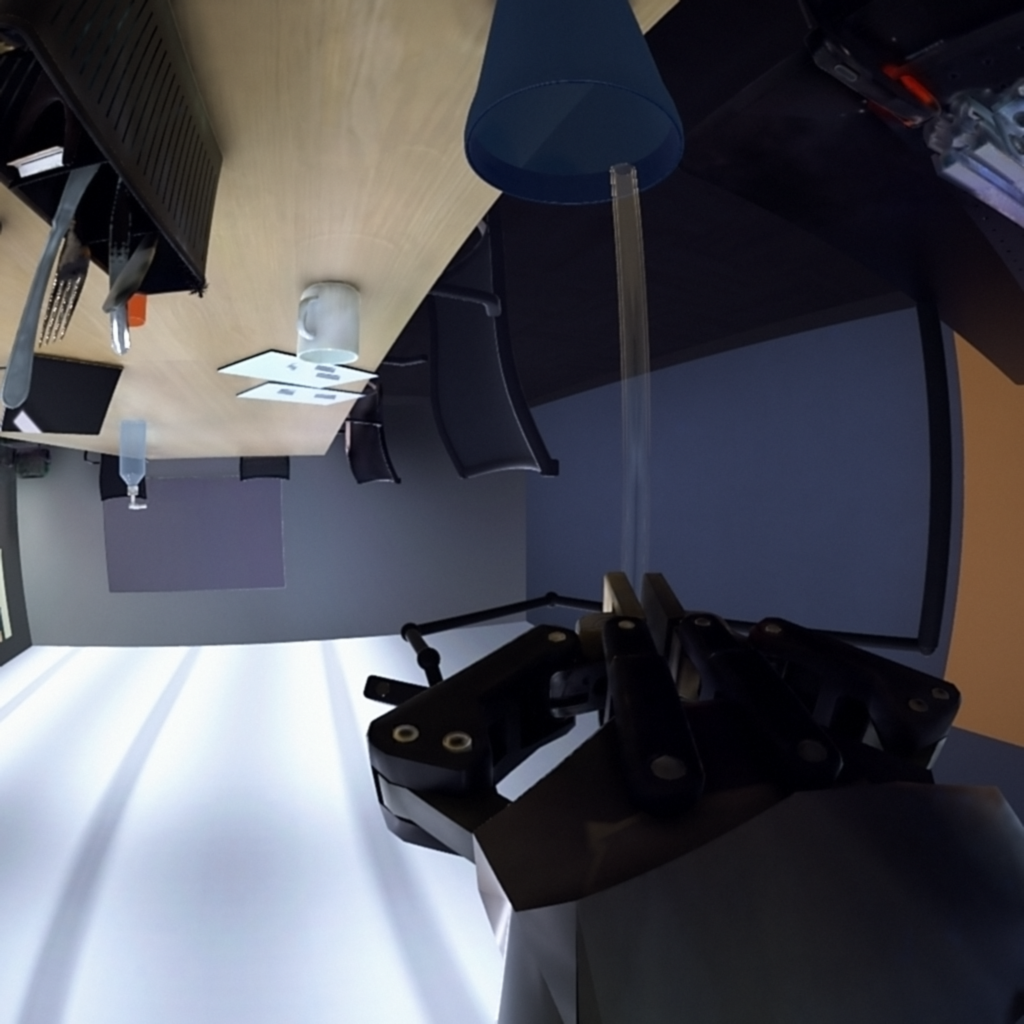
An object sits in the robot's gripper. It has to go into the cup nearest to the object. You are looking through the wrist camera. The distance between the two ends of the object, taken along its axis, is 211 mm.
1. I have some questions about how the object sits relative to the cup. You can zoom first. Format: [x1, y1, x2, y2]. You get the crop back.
[410, 0, 910, 500]
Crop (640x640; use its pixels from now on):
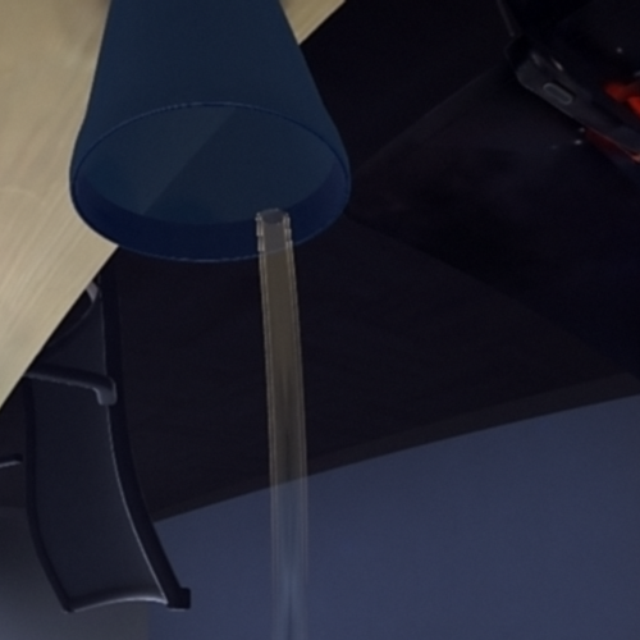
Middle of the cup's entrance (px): x=210, y=194
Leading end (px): x=272, y=217
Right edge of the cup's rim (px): x=345, y=192
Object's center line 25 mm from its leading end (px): x=278, y=287
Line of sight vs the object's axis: 55°
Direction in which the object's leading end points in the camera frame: [0.00, -1.00, -0.07]
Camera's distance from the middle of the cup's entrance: 21.3 cm
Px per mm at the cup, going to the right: 3.3
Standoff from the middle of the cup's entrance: 11 mm
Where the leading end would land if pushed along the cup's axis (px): x=269, y=189
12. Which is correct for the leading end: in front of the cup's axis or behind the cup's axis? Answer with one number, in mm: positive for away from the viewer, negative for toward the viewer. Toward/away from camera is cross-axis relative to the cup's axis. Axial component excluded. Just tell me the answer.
-1
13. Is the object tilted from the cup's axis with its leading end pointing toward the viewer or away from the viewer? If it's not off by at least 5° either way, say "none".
none
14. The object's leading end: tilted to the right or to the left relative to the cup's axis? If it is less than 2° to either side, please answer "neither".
neither
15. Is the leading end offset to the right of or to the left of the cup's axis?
Right
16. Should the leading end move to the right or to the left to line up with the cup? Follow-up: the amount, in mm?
Left, 18 mm
